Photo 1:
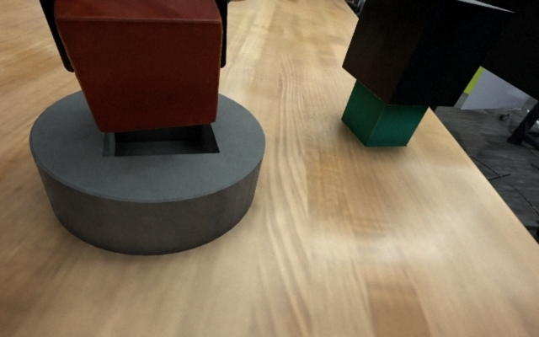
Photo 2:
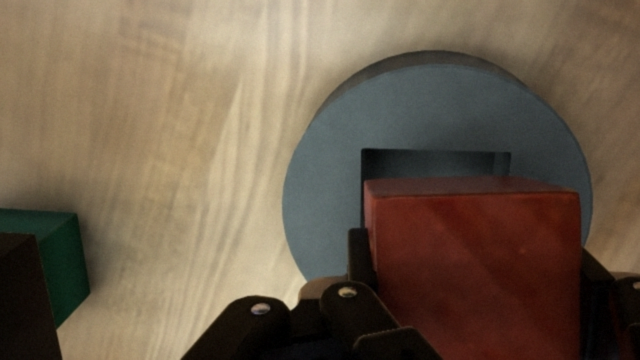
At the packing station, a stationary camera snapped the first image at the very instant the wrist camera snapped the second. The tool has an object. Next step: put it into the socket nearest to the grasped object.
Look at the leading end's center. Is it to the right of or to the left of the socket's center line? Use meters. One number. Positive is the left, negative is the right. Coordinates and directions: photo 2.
-0.0012
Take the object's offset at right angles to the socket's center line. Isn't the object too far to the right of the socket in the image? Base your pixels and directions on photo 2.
Yes
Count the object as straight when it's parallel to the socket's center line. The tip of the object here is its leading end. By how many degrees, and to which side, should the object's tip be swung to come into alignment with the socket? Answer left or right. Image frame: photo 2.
7 degrees, right
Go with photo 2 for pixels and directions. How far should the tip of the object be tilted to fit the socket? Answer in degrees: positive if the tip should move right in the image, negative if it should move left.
+7°
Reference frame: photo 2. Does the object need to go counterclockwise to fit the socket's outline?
No
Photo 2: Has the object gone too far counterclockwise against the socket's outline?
Yes
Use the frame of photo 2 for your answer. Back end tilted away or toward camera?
toward
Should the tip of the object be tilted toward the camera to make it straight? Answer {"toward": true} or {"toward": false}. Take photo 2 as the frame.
{"toward": true}
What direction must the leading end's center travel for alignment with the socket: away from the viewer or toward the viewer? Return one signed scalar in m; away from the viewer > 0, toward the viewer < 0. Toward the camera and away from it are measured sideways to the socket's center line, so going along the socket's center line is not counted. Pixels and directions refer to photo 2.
-0.0048
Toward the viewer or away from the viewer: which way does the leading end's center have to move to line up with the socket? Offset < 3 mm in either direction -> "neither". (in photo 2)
Toward
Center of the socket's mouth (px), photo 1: (161, 124)
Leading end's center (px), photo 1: (155, 91)
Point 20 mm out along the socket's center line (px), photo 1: (160, 88)
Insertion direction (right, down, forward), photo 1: [-0.19, 0.77, 0.61]
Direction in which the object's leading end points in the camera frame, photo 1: [-0.20, 0.56, 0.80]
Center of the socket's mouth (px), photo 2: (431, 217)
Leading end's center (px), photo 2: (439, 250)
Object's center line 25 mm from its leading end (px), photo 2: (454, 270)
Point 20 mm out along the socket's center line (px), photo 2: (435, 243)
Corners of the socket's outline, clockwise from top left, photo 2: (361, 148), (512, 151), (497, 283), (359, 276)
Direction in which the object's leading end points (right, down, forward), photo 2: [0.05, -0.09, 0.99]
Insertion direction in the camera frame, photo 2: [0.13, -0.35, 0.93]
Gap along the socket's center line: 0.0164 m
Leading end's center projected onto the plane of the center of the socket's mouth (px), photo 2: (436, 229)
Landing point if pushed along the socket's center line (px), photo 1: (156, 120)
